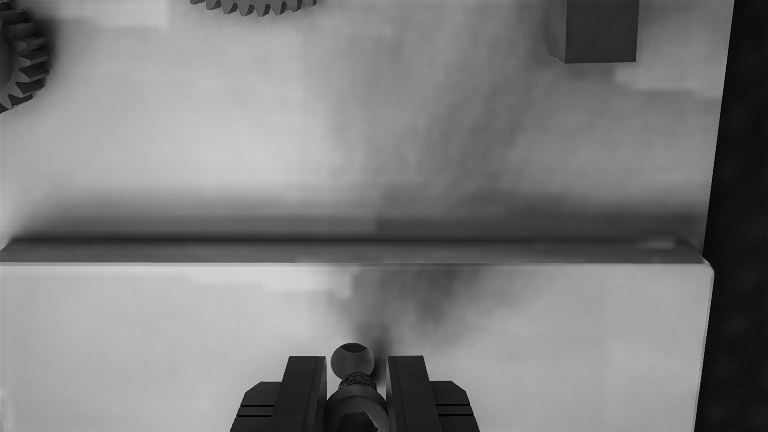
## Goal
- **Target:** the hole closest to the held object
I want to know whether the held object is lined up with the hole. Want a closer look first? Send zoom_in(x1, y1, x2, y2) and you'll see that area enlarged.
zoom_in(320, 300, 450, 430)
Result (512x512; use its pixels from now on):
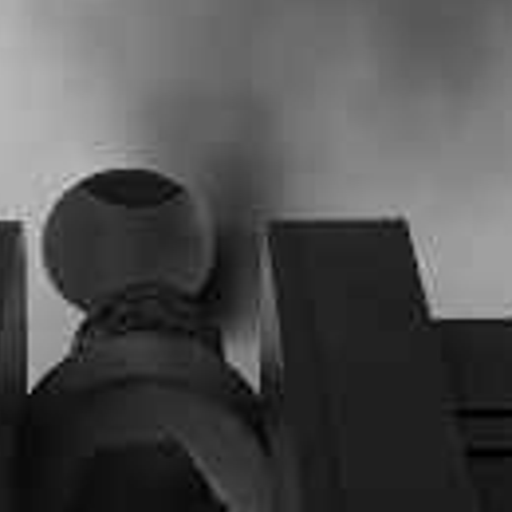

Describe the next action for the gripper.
Tilt the held object's tail end 15° away from the camera, pivoting on its leading end. Move the held object 0.001 m left and 0.006 m toward the camera. Then push it straight in.
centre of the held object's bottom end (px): (147, 358)
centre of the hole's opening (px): (128, 247)
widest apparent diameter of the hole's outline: 167 px
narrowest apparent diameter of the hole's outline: 150 px
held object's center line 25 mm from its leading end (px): (141, 495)
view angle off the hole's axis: 27°
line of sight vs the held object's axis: 14°
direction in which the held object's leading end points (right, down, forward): [-0.02, -0.04, 1.00]
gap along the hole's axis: 0.002 m
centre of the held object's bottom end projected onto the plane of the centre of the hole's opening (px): (148, 340)
